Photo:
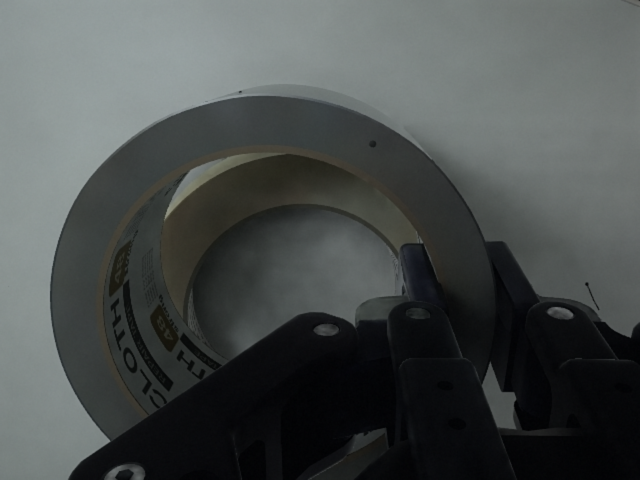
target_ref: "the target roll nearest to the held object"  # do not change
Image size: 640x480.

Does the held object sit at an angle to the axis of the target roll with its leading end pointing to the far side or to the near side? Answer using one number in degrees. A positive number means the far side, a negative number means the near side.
3
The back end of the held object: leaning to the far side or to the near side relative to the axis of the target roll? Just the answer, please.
Near side
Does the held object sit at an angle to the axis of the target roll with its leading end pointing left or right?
Right
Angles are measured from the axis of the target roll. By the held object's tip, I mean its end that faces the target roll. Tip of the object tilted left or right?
Right
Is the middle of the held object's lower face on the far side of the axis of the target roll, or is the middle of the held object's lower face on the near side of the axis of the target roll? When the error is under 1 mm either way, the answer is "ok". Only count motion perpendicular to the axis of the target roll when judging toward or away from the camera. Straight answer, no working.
Near side
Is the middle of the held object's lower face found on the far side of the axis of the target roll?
No
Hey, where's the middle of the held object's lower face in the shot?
(288, 258)
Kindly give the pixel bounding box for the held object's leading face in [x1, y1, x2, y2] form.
[120, 84, 458, 410]
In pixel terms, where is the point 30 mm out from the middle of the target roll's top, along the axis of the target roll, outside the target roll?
(309, 355)
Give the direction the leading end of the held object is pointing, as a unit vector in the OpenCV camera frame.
[0.03, -0.27, 0.96]
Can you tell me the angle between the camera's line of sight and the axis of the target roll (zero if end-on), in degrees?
24°
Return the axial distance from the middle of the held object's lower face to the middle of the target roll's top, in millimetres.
26 mm
